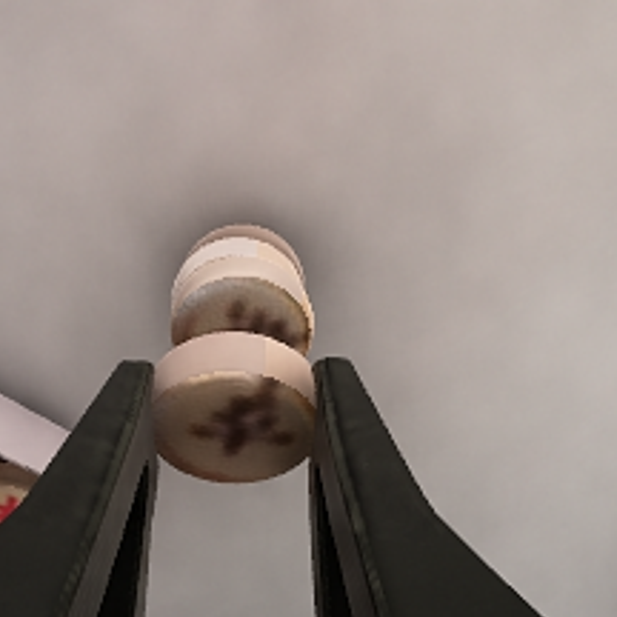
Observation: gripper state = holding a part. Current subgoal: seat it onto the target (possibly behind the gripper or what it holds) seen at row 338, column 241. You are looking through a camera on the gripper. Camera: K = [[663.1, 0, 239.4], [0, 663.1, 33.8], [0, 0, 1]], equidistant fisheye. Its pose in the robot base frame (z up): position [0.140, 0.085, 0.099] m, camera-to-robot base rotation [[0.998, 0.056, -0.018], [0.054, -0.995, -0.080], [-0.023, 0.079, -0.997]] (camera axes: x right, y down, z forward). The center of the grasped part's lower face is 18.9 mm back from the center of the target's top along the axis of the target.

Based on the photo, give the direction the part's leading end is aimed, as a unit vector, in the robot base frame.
[-0.02, 0.15, -0.99]

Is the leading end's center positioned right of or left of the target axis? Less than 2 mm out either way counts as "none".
none

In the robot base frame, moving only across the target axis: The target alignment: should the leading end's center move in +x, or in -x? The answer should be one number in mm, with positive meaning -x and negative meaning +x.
-0.8

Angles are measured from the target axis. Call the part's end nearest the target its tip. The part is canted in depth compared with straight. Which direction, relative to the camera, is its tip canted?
Toward the camera

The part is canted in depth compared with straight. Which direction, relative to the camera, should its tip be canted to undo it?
Away from the camera

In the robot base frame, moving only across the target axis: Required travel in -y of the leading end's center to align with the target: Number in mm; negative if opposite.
1.5

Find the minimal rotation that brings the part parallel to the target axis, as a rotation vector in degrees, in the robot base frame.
[-8, -1, 0]

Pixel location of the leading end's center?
[234, 390]

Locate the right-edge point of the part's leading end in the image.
[318, 391]

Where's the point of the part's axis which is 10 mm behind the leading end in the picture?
[232, 435]

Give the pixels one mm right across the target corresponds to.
5.5

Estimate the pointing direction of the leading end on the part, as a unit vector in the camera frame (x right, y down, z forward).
[0.01, -0.23, 0.97]

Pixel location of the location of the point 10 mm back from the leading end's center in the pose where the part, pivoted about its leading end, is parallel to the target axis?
[232, 428]

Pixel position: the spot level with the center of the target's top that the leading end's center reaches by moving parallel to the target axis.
[237, 331]
